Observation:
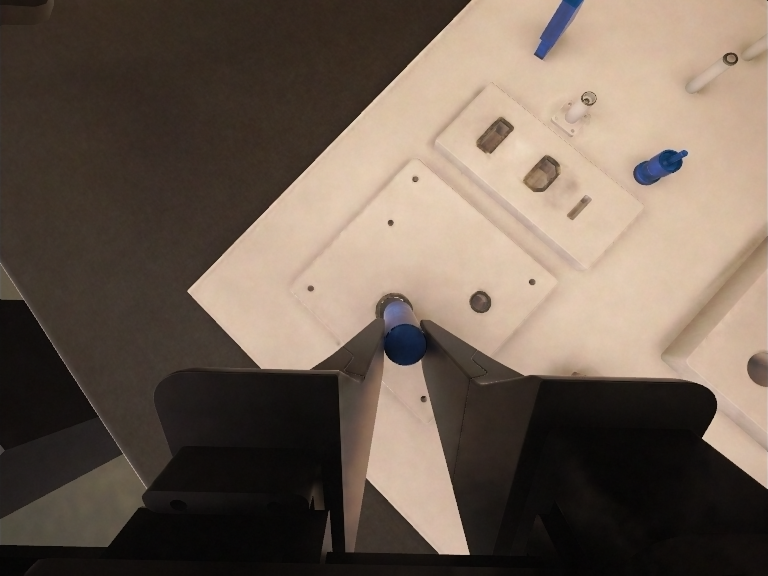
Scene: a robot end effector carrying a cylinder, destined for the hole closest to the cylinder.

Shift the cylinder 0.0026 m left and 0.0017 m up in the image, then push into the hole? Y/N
No. Tilt the cylinder's back end 2° left and 12° up in the image, pivoting on its leading end. Then make that move, and push it straight in.
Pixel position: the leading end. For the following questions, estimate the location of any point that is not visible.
(398, 314)
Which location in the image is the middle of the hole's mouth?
(393, 311)
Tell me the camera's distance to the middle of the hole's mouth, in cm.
15.0 cm
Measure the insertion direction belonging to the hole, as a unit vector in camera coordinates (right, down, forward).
[0.04, 0.08, 1.00]
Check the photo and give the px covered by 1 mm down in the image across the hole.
1.7
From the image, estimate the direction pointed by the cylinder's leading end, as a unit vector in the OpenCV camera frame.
[0.00, -0.13, 0.99]
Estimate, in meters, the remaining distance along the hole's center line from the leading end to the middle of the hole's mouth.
Can't tell exactly when looking along the axis: roughly 0.0010 to 0.0170 m. A look from the side would help.
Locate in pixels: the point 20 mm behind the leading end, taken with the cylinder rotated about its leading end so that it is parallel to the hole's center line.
(398, 315)
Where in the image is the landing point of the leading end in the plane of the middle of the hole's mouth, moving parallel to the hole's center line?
(398, 314)
